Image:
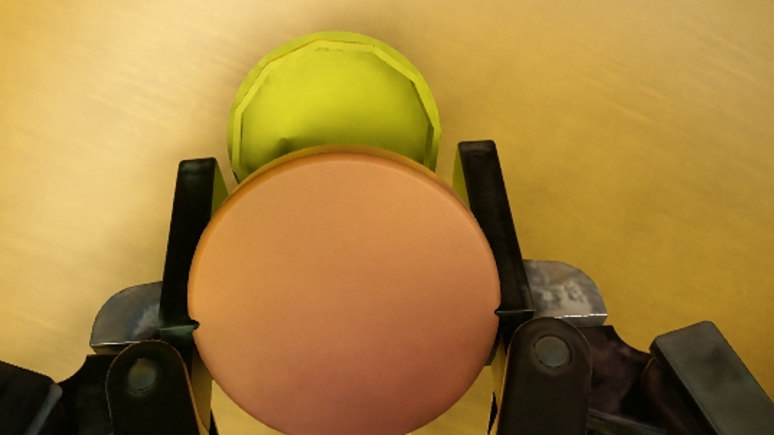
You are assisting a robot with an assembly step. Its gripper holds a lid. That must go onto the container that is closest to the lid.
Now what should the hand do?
Swing the lid's back end 5 degrees to the right and 2 degrees further from the camera, pivoting on its leading end. Move the lid 4.5 mm to the right and 17.7 mm nearer to the camera. Then push it straight on.
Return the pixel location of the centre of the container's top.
(336, 146)
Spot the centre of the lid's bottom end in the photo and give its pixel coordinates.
(343, 286)
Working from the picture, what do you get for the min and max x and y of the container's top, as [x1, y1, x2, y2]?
[231, 40, 440, 245]
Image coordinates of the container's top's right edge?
(439, 123)
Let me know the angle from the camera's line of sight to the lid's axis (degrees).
22
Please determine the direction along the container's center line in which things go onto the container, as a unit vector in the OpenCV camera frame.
[-0.05, -0.24, 0.97]
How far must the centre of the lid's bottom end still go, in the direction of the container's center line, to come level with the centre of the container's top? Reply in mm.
Can't tell exactly from nearly end-on: roughly 22 to 37 mm. A side view would help.
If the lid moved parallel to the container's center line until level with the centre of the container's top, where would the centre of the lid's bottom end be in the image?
(333, 229)
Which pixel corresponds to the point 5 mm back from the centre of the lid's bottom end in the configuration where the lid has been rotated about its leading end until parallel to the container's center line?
(345, 298)
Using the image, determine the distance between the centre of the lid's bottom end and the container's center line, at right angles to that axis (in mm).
18.2
